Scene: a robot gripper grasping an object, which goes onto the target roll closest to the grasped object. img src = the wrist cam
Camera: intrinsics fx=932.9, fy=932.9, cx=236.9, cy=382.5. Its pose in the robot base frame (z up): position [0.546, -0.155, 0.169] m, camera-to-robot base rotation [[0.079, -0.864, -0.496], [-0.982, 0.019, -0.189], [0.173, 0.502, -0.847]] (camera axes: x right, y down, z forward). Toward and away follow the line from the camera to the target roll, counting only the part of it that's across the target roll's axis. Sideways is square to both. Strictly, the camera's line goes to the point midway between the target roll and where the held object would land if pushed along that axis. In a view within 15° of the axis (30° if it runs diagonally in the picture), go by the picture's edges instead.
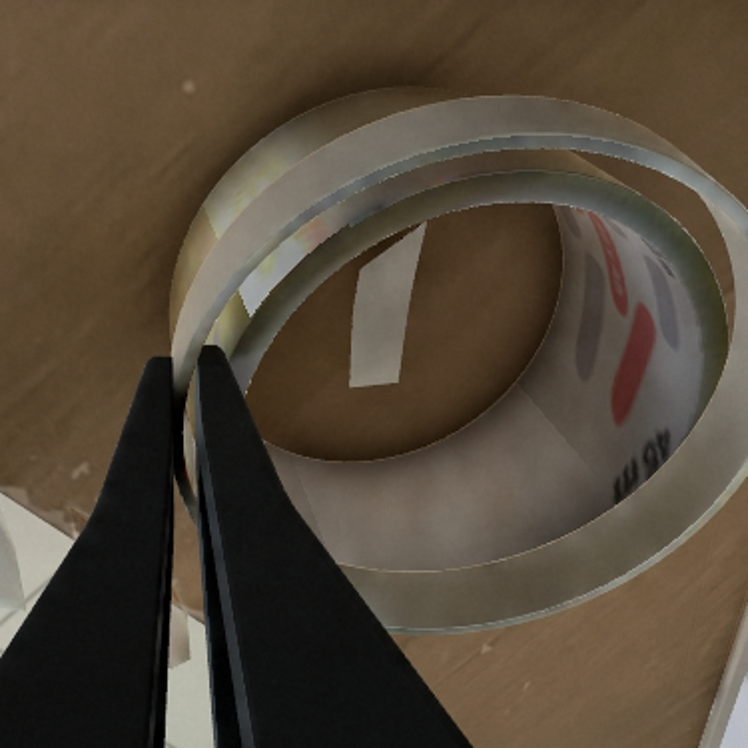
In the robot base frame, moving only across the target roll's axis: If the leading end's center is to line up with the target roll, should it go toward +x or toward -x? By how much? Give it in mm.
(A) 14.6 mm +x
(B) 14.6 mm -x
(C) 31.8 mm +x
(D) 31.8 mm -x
B
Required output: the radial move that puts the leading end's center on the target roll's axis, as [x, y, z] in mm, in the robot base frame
[-14.6, -8.7, 0.0]
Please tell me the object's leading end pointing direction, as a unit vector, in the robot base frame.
[0.09, -0.11, -0.99]
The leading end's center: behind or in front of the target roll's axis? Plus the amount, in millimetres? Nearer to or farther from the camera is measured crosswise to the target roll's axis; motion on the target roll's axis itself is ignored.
in front, 16.8 mm
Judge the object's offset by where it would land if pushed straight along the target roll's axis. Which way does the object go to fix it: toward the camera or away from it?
Away from the camera, 16.8 mm.
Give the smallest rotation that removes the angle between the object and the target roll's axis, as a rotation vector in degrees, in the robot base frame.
[7, 5, 0]
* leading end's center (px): (456, 380)
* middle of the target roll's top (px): (473, 435)
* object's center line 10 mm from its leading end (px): (473, 421)
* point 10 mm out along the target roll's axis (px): (498, 471)
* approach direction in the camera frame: [-0.17, -0.50, 0.85]
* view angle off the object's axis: 38°
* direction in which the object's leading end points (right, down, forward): [-0.05, -0.58, 0.82]
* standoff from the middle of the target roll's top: 6.8 mm
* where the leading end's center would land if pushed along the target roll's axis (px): (440, 358)
